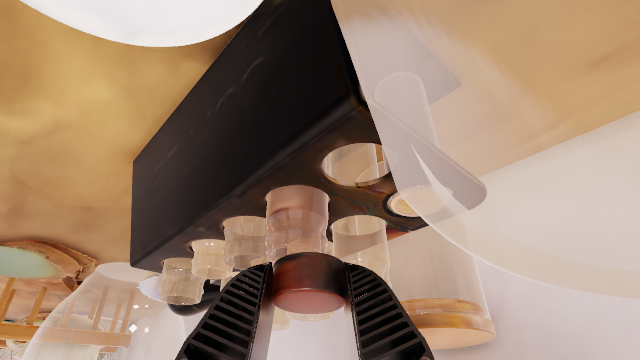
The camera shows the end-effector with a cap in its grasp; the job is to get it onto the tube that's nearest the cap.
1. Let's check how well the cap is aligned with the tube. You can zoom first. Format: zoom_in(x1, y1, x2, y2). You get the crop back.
zoom_in(240, 200, 390, 350)
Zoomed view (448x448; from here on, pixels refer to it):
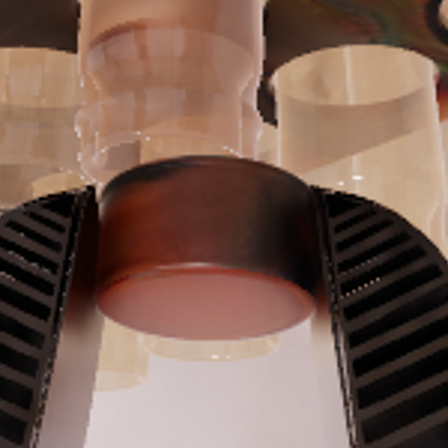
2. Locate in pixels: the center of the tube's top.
(168, 168)
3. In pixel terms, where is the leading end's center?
(209, 202)
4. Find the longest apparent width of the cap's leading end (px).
219
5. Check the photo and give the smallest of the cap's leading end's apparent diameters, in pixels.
91
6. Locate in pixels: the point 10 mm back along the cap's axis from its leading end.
(207, 272)
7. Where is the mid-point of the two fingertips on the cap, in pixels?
(205, 222)
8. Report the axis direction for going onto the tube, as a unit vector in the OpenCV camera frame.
[-0.01, -0.84, 0.54]
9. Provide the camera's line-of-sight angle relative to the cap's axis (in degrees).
66
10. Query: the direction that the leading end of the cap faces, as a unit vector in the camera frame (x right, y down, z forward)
[0.01, -0.79, 0.61]
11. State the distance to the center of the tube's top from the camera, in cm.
15.6 cm
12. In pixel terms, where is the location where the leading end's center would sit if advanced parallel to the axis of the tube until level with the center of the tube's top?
(209, 164)
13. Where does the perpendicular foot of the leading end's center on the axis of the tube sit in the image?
(167, 207)
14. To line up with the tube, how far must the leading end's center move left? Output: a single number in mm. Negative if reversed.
5.9
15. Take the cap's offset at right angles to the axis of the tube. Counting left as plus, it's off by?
-5.9 mm
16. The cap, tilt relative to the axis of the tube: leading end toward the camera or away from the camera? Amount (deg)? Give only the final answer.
5° away
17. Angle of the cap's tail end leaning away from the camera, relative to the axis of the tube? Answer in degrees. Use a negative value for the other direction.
-5
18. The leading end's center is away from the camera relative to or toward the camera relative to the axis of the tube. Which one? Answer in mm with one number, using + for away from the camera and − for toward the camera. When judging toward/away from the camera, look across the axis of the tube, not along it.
-1.9
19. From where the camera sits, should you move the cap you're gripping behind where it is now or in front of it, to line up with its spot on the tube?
Behind
